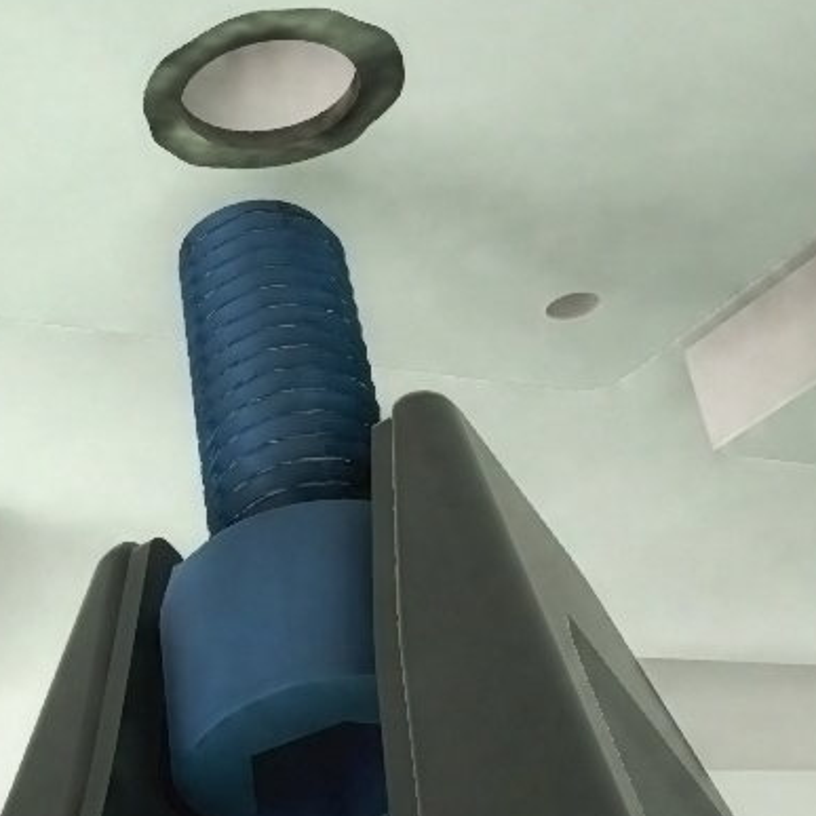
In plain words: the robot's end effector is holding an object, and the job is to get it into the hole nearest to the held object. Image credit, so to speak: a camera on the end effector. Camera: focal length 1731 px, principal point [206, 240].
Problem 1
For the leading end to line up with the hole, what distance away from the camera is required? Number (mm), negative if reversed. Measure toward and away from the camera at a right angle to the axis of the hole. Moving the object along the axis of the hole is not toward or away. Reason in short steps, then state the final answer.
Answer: Leading end at [260, 260], hole at [270, 96]
Gap along the axis ≈ 7.6 mm
Pushed straight in, it lands at [239, 133]
Its miss has a component of 31.1 px away from the camera
Scale that way ≈ 11.52 px/mm
Offset = 31.1 / 11.52 = 2.7 mm
So: -2.7

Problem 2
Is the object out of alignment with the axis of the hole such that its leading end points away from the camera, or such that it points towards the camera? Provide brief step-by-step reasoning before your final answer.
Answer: If it were straight, the object would be seen about 60° from end-on
It's seen about 42° from end-on
Its tail end leans 60 - 42 = 18° towards the camera, so its leading end points away from the camera
So: away
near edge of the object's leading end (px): [249, 197]
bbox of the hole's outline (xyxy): [181, 39, 359, 148]
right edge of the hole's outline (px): [360, 80]
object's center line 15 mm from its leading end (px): [300, 497]
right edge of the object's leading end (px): [343, 246]
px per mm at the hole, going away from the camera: 11.8
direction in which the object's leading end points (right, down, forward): [-0.09, -0.65, 0.75]
